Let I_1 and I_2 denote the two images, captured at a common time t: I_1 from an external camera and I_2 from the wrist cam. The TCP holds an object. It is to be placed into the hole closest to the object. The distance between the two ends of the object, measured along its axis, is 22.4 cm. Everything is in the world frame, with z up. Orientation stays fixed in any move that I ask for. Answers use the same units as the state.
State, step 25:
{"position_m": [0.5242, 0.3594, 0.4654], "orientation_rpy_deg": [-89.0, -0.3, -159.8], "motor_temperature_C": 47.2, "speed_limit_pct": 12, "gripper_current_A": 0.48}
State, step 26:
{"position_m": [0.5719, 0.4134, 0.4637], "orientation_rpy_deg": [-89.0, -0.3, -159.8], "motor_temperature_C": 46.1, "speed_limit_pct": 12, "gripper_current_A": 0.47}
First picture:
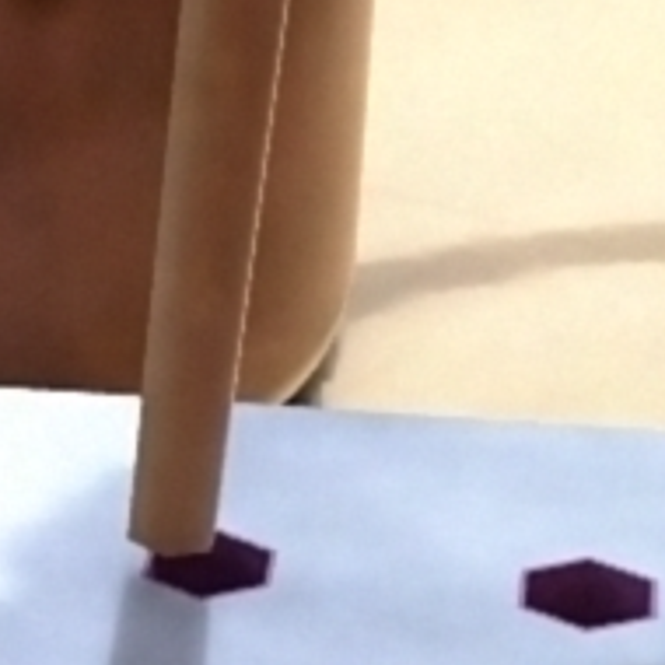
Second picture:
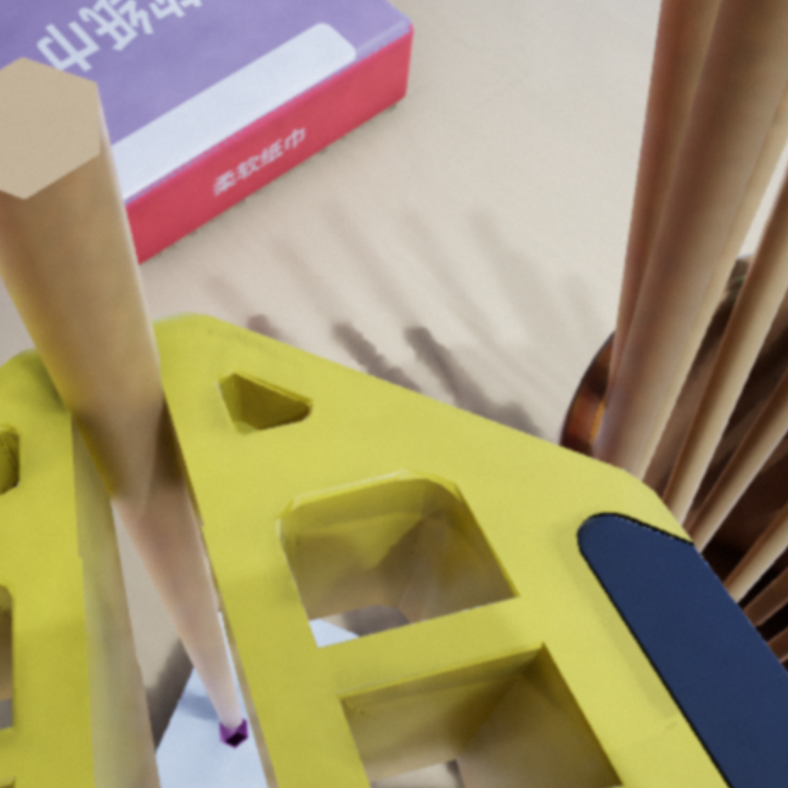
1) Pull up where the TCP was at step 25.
[0.5242, 0.3594, 0.4654]

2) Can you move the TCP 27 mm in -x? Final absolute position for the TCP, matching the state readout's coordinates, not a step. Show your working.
Now at [0.5719, 0.4134, 0.4637]
Move by [-0.0270, 0.0000, 0.0000]
x: 0.5719 - 0.0270 = 0.5449
y: 0.4134 + 0.0000 = 0.4134
z: 0.4637 + 0.0000 = 0.4637
Answer: [0.5449, 0.4134, 0.4637]
